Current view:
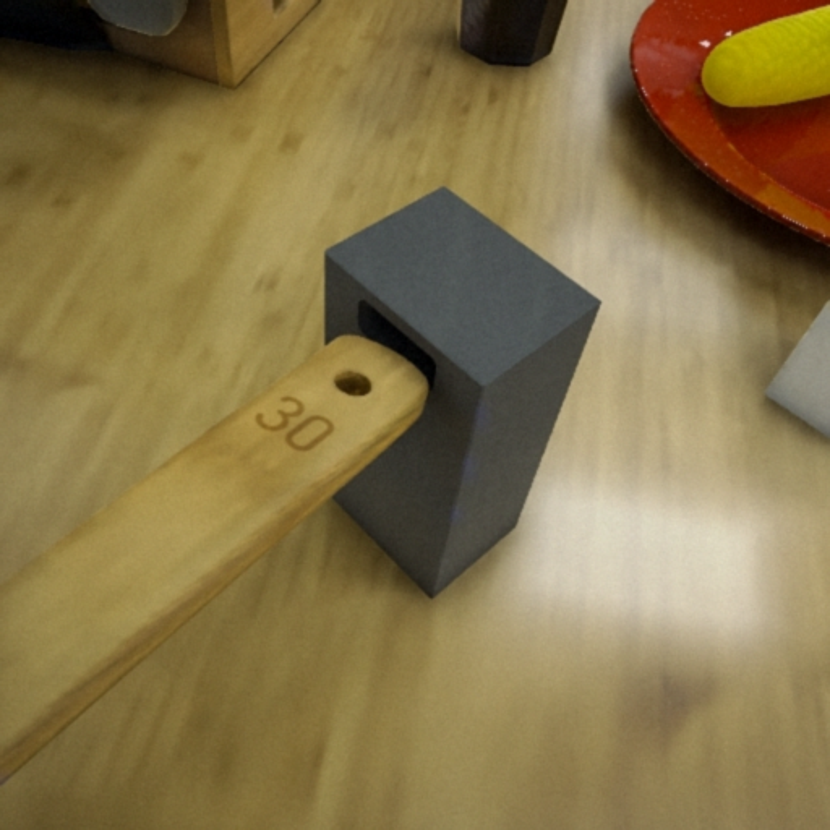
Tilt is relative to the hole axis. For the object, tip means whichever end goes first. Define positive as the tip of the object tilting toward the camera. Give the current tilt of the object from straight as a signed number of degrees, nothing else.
-17

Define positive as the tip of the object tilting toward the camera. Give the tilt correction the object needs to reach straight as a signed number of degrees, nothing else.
17

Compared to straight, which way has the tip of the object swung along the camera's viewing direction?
Away from the camera

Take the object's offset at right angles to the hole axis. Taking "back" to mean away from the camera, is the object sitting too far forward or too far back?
too far back

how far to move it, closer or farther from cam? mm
closer, 1.6 mm

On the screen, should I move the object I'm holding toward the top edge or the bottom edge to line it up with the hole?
top

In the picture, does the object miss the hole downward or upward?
It misses downward in the picture.
